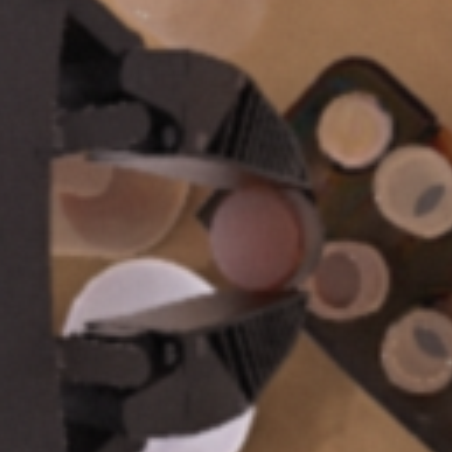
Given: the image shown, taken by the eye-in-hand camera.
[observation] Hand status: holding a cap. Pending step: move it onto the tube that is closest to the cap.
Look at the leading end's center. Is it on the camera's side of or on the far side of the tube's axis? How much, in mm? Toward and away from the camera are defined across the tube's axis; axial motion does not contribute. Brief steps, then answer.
Leading end at (276, 237), tube at (331, 281)
Gap along the axis ≈ 38.2 mm
Pushed straight on, it lands at (312, 242)
Its miss has a component of 20.3 px away from the camera
Scale that way ≈ 2.76 px/mm
Offset = 20.3 / 2.76 = 7.4 mm
So: far side, 7.4 mm
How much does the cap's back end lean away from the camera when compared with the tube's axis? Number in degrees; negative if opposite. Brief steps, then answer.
Leading end at (276, 237)
10 mm back along its center line: (262, 238)
If it were straight, that would be at (264, 235)
The difference has a component of 2.6 px away from the camera
At about 3.31 px/mm, that's 2.6 / 3.31 = 0.8 mm
Its back end leans asin(0.8 / 10) = 5° that way, so its leading end points towards the camera
So: +5
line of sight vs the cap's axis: 24 degrees
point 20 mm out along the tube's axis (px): (316, 282)
